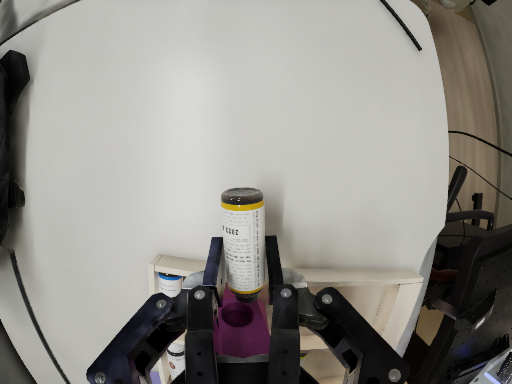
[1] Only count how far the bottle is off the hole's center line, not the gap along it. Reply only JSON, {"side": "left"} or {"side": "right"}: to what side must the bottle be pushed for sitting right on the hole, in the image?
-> {"side": "left"}

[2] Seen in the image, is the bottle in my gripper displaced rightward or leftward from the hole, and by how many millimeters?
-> Rightward, 5.0 mm

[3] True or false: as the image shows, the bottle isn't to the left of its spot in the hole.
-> True

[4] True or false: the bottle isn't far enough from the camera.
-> True

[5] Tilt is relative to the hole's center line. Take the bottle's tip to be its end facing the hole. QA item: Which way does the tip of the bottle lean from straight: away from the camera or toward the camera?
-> The tip leans 6° toward the camera.

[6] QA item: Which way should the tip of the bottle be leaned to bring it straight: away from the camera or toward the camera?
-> The tip should be leaned 6° away from the camera.

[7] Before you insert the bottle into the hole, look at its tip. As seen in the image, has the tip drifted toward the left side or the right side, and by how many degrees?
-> The right side, 8 degrees

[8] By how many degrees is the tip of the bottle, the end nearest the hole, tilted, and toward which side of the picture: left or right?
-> 8° to the right
